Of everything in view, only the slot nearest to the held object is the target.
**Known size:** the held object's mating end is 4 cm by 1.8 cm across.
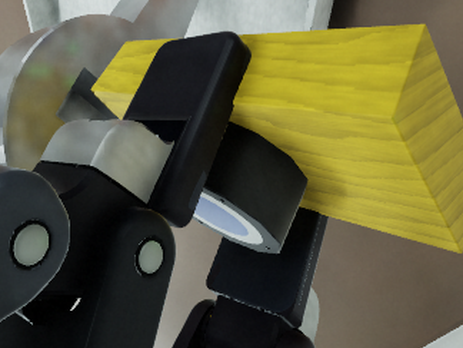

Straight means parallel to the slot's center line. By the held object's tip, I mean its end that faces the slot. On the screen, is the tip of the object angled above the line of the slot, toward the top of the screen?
Yes
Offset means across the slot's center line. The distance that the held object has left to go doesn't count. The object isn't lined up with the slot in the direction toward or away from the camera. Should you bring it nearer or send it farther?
Farther
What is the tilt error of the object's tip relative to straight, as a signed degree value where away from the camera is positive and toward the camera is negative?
+2°
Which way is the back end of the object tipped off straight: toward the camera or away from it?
The back end is tipped toward the camera.
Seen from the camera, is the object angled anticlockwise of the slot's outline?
No
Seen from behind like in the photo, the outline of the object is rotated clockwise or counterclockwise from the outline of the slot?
clockwise
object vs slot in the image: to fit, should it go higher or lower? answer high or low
low
